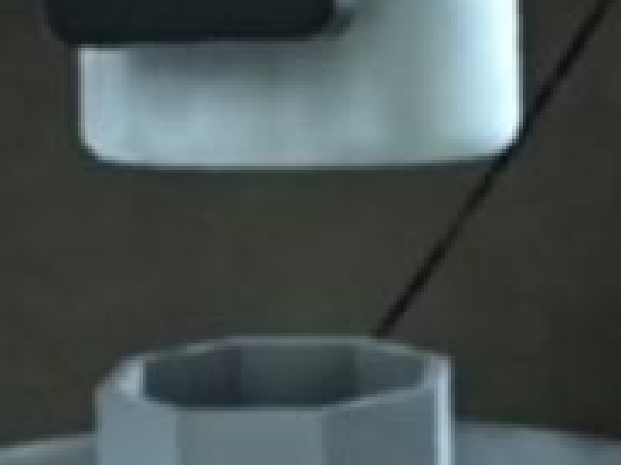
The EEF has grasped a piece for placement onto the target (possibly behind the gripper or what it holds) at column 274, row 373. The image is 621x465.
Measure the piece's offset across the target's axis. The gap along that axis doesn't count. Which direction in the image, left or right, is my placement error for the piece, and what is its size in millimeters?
Right, 2.8 mm
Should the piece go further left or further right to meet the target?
left
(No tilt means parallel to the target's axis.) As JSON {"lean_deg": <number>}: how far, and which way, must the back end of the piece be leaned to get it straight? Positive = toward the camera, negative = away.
{"lean_deg": 4}
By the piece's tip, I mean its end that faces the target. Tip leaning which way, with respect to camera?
Toward the camera.
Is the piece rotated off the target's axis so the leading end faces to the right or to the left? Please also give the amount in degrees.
1° left
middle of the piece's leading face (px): (301, 154)
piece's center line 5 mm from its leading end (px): (300, 91)
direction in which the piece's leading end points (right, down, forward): [0.01, 1.00, 0.09]
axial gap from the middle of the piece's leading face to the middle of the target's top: 17.8 mm
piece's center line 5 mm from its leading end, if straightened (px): (299, 91)
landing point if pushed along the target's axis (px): (309, 374)
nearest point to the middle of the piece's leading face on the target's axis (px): (266, 154)
